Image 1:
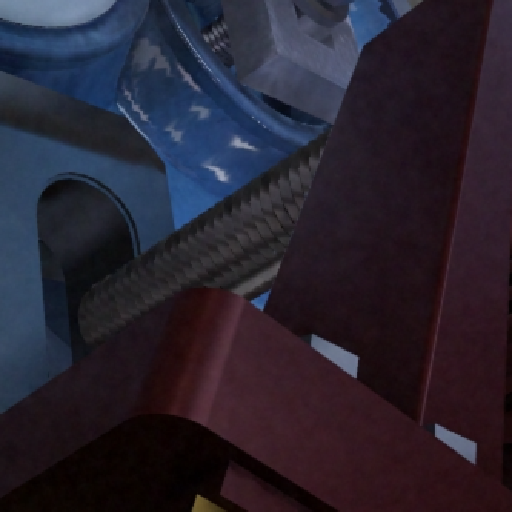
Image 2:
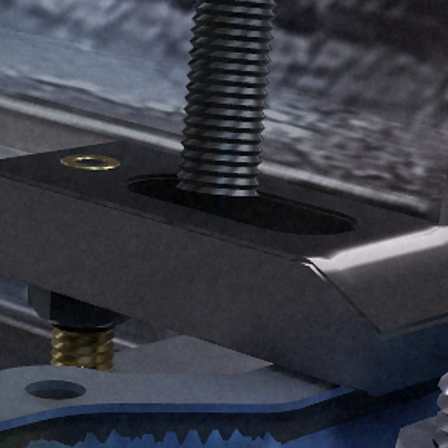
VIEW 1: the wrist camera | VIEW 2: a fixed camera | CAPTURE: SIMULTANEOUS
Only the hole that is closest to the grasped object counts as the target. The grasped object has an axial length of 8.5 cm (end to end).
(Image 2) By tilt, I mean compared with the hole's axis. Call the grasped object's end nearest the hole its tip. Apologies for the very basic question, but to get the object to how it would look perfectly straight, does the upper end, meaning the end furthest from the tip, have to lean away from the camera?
No
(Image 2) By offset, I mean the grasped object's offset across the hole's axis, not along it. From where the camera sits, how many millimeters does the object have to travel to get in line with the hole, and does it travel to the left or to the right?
3.5 mm, to the right
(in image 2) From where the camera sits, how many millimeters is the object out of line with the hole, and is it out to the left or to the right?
3.5 mm, to the left
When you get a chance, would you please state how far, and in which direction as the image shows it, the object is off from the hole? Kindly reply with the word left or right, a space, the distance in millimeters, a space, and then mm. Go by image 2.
left 3.5 mm
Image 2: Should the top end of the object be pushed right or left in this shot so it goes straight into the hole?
Left.
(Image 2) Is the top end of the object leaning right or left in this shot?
Right.
